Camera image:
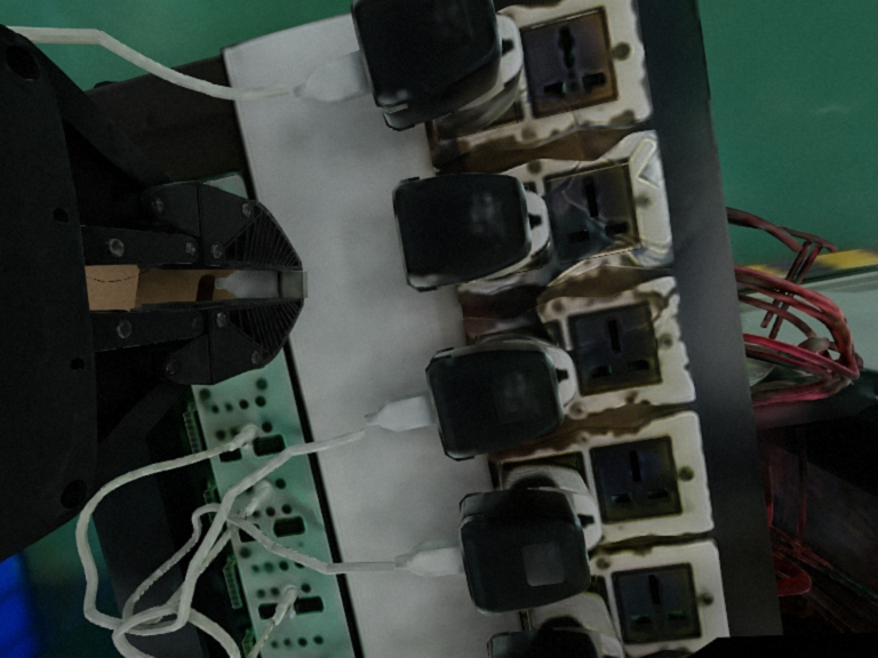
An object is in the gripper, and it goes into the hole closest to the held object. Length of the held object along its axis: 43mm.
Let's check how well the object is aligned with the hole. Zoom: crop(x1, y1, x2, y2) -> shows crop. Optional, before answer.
crop(180, 200, 360, 380)
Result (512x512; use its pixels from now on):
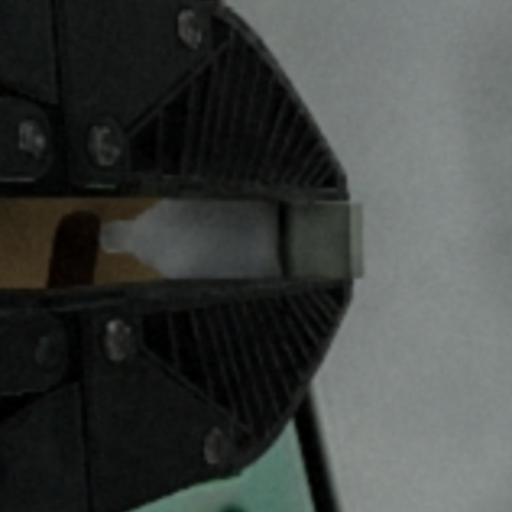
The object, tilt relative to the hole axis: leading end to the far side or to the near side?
Far side
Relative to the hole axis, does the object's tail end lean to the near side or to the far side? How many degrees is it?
Near side, 7°
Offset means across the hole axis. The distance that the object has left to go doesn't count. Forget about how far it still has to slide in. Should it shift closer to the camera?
Yes
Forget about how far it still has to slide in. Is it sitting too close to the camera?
No
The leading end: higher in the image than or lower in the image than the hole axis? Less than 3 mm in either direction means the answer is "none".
Higher
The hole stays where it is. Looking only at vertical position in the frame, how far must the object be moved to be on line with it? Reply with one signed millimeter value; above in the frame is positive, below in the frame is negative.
-7.3 mm
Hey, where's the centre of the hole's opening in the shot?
(71, 274)
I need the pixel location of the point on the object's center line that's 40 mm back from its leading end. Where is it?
(339, 240)
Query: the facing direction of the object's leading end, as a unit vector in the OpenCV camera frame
[-0.99, -0.03, 0.12]
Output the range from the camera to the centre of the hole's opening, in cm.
21.5 cm
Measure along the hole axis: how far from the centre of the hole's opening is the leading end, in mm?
2.4 mm
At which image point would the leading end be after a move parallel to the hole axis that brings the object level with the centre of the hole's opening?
(94, 233)
